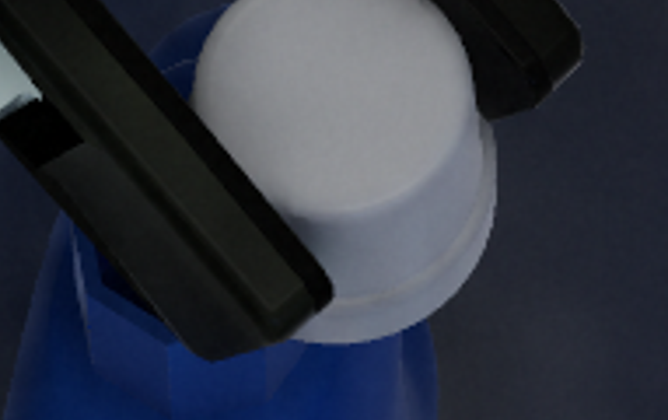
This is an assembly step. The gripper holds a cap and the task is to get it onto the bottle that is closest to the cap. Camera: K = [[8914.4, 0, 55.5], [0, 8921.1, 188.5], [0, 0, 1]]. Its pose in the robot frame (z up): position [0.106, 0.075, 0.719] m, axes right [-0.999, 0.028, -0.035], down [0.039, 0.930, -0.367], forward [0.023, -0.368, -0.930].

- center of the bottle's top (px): (193, 226)
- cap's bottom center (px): (334, 194)
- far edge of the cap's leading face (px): (328, 45)
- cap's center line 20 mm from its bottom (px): (333, 101)
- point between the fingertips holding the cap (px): (397, 210)
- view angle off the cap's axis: 21°
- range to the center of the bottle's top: 71.1 cm
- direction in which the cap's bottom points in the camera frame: [0.03, 0.36, 0.93]
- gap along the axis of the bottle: 6.8 mm
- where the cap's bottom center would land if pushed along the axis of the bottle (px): (335, 226)
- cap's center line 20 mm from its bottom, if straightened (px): (332, 99)
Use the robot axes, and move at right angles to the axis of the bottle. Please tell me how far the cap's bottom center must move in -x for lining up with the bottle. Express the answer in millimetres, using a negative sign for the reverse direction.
-11.3
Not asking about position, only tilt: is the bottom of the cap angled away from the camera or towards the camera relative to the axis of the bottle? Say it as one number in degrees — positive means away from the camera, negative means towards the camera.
0
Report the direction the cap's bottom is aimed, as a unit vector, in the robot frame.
[0.00, -0.01, -1.00]
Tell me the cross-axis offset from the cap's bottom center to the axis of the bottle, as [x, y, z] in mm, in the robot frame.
[11.3, -0.4, 0.0]
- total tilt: 0°
